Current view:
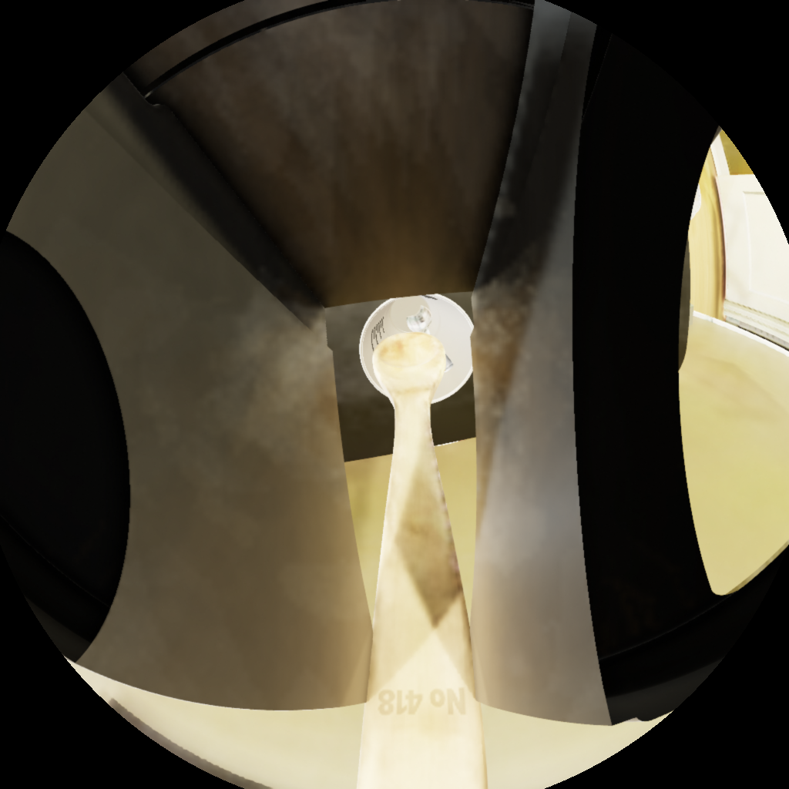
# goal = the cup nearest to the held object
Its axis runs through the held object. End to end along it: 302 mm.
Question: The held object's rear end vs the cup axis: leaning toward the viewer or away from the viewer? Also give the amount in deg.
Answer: Away, 2°
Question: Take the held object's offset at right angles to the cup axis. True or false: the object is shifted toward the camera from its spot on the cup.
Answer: True
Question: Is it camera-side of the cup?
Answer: Yes.
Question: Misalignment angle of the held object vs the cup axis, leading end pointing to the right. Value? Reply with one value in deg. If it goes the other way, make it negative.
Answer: 1
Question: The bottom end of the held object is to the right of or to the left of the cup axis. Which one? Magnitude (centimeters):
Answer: Left, 0.73 cm
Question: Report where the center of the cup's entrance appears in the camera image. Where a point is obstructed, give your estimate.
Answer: (419, 351)
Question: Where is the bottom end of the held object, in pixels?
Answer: (406, 336)
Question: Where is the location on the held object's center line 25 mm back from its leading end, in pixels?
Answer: (407, 346)
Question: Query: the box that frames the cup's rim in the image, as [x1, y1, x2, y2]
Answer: [362, 294, 475, 403]
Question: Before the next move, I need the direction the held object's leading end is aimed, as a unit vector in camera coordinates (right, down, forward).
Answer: [0.02, -0.46, 0.89]
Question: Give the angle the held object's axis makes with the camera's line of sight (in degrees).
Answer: 16°
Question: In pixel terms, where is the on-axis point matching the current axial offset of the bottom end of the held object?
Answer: (420, 355)
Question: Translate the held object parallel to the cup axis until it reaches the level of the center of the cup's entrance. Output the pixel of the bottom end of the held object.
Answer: (406, 333)
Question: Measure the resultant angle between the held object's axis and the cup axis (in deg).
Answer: 2°
